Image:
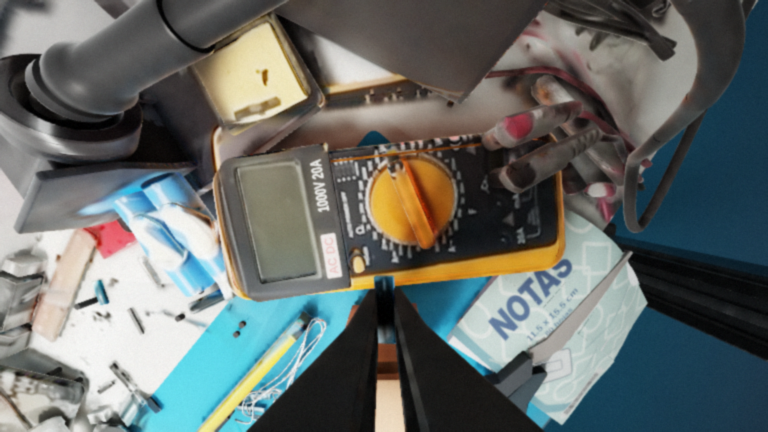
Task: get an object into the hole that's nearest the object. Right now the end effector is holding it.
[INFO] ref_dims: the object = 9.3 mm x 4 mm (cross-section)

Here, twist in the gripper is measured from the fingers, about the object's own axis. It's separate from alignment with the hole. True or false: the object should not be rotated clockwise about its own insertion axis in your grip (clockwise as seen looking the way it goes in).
True
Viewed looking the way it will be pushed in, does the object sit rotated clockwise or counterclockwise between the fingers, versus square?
clockwise
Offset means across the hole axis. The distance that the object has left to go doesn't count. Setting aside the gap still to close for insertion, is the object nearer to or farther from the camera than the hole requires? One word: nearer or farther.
farther
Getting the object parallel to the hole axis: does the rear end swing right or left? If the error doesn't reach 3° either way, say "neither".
neither
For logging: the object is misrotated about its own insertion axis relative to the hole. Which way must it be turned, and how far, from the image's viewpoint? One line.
counterclockwise 11 degrees
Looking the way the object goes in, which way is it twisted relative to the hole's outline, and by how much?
Clockwise, 11°
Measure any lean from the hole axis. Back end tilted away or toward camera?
away
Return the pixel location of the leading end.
(386, 342)
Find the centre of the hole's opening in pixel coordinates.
(384, 367)
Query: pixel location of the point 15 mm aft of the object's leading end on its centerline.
(385, 307)
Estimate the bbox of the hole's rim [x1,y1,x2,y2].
[369, 361, 398, 374]
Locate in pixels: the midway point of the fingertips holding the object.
(385, 299)
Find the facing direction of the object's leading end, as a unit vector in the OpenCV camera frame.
[0.04, 0.99, -0.12]
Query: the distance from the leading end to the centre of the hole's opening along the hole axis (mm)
10.3
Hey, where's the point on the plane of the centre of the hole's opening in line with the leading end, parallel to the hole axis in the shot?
(387, 364)
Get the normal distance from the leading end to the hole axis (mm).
2.5
